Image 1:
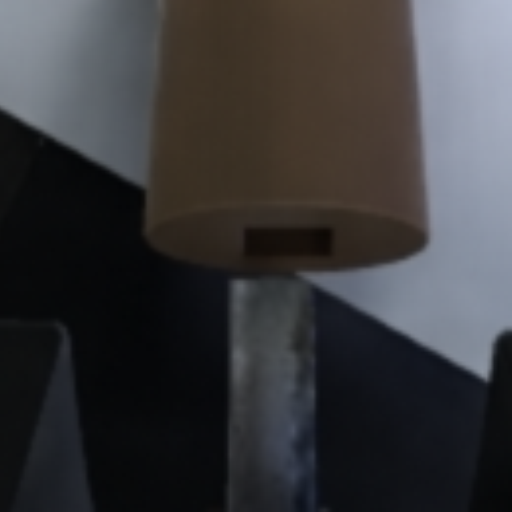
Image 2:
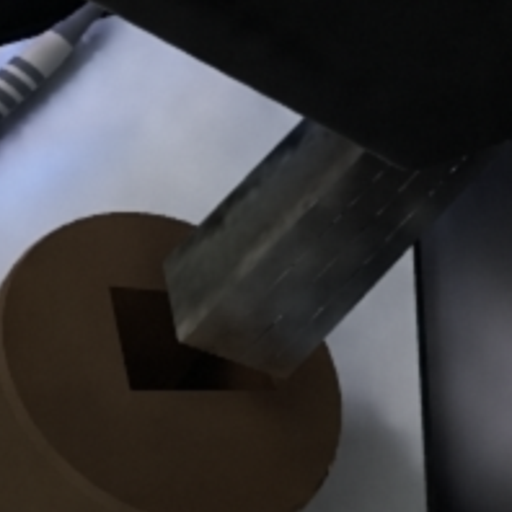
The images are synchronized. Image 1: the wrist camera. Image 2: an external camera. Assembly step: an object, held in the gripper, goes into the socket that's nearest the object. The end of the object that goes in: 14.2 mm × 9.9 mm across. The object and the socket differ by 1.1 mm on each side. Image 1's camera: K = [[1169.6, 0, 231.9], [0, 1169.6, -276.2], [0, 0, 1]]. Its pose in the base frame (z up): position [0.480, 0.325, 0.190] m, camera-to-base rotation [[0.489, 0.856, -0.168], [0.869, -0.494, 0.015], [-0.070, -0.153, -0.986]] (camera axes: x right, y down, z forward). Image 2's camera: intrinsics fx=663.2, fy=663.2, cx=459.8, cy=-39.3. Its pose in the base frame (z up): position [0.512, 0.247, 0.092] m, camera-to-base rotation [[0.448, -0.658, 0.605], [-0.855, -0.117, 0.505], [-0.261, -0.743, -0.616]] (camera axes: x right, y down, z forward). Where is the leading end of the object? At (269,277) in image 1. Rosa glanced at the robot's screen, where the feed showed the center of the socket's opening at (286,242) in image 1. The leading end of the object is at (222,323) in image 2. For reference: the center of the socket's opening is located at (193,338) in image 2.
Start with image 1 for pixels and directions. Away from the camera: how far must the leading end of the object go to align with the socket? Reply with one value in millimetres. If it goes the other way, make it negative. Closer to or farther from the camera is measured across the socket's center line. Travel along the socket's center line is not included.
0
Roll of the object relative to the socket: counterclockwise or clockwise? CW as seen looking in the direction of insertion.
clockwise
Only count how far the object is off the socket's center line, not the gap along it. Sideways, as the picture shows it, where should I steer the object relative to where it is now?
Further right
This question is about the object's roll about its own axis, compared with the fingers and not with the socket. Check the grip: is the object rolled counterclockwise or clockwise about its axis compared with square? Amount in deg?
clockwise, 2.5°
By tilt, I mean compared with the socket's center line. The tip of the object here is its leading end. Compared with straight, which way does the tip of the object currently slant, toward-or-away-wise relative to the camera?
Toward the camera
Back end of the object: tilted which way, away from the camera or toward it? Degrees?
Away from the camera, 11.1°
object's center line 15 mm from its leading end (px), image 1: (269,412)
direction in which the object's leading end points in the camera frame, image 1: [0.01, -0.90, 0.43]
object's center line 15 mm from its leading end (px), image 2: (330,210)
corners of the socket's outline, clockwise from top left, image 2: (108,285), (242,298), (276,390), (127,392)
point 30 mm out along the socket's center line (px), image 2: (365,104)
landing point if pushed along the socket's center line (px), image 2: (197,357)
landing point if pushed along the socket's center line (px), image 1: (269,242)
